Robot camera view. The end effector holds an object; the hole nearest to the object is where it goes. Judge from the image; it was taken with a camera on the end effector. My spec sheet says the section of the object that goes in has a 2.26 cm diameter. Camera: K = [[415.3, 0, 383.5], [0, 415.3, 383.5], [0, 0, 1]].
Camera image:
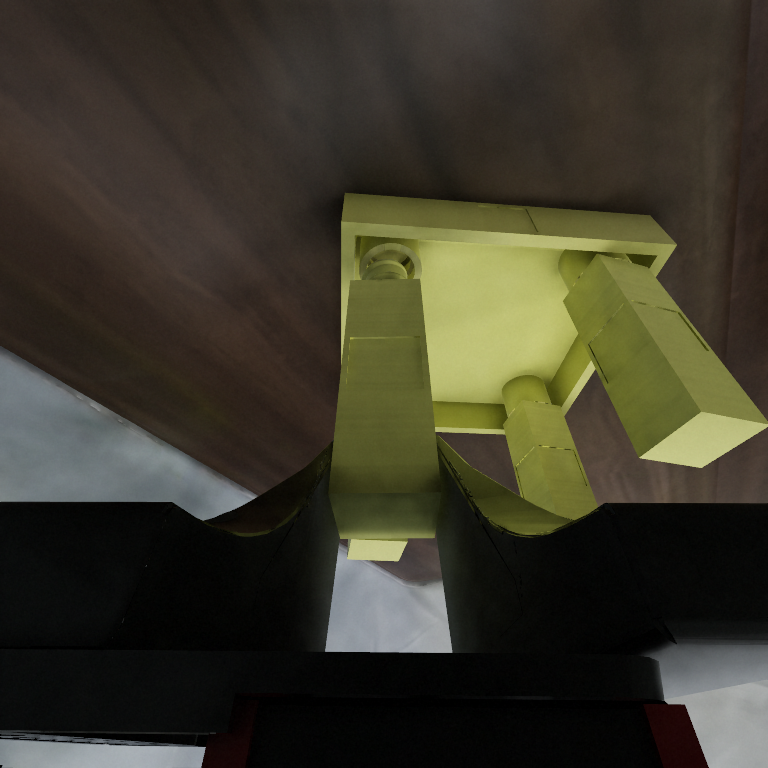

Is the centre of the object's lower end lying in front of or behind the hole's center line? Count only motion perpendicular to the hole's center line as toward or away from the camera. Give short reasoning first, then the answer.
Leading end at (386, 276), hole at (390, 271)
Gap along the axis ≈ 7.8 mm
Pushed straight in, it lands at (386, 267)
Its miss has a component of 4.9 px toward the viewer
Scale that way ≈ 1.72 px/mm
Offset = 4.9 / 1.72 = 2.8 mm
Final answer: In front
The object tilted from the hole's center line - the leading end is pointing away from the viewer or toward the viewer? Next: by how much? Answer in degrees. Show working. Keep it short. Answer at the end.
If it were straight, the object would be seen about 34° from end-on
It's seen about 33° from end-on
Its rear end leans 34 - 33 = 1° toward the viewer, so its leading end points away from the viewer
Final answer: Away, 1°
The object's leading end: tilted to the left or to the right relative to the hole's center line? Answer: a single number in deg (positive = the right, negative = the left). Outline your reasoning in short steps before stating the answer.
Leading end at (386, 276)
50 mm back along its center line: (386, 344)
If it were straight, that would be at (387, 345)
The difference has a component of 1.6 px to the left
At about 2.44 px/mm, that's 1.6 / 2.44 = 0.7 mm
Its rear end leans asin(0.7 / 50) = 1° that way, so its leading end points to the right
Final answer: 1
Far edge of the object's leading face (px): (386, 293)
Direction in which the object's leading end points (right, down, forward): [0.00, -0.74, 0.68]
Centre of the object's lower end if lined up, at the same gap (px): (390, 280)
